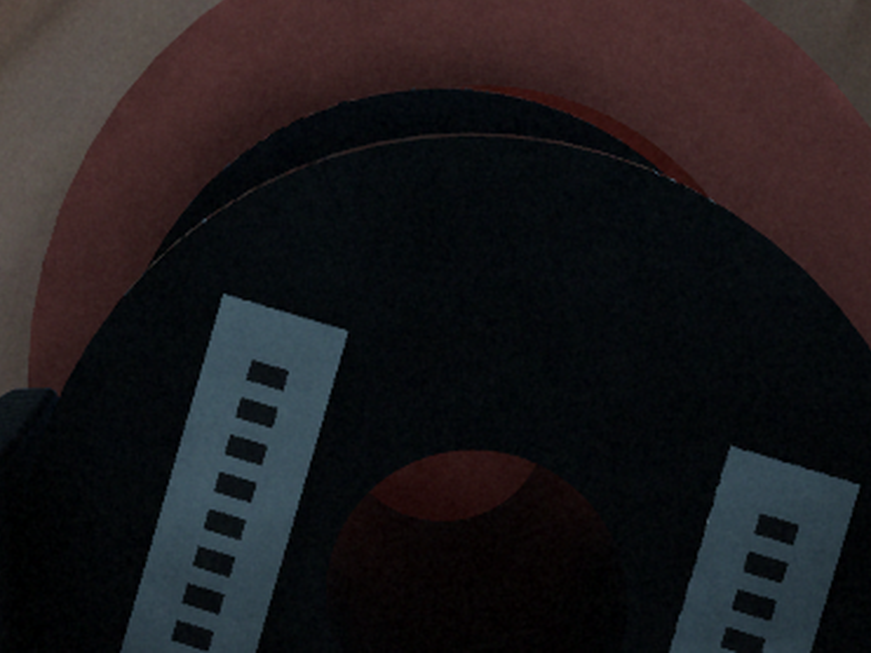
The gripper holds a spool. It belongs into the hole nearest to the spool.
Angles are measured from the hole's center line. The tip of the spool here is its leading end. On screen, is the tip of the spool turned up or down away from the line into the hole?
up

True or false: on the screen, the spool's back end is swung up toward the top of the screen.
False

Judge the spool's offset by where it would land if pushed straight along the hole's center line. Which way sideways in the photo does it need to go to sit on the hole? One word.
right

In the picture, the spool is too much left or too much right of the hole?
Too much left

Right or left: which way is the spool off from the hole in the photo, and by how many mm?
Left, 6.7 mm
